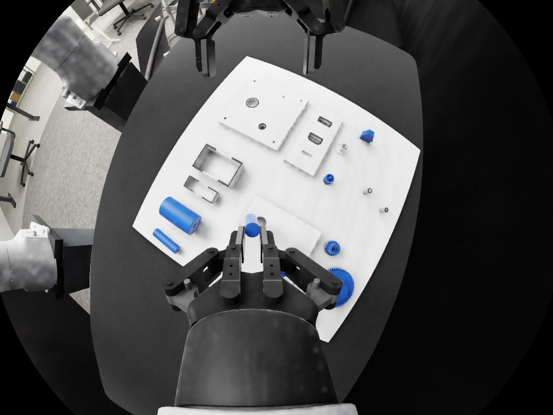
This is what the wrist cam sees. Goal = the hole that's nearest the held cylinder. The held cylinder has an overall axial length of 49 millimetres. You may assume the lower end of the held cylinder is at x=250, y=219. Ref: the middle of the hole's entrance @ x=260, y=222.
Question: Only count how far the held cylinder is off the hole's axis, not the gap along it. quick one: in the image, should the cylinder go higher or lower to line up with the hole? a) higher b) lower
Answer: b
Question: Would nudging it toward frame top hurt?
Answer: Yes
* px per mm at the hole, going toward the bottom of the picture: 0.7
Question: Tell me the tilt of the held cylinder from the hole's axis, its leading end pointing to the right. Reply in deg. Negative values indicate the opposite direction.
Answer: -8
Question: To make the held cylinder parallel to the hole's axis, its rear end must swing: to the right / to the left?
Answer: left
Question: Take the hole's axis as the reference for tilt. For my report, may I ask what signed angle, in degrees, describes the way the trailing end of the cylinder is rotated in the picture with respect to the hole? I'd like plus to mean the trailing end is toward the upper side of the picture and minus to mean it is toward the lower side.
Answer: -14°
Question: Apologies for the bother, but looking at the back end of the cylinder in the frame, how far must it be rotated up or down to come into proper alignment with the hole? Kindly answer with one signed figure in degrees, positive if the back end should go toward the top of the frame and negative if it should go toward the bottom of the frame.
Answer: +14°
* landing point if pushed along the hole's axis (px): x=252, y=220
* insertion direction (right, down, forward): [-0.01, 0.08, 1.00]
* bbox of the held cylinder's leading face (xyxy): [244, 213, 257, 225]
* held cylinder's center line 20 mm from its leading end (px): x=251, y=223
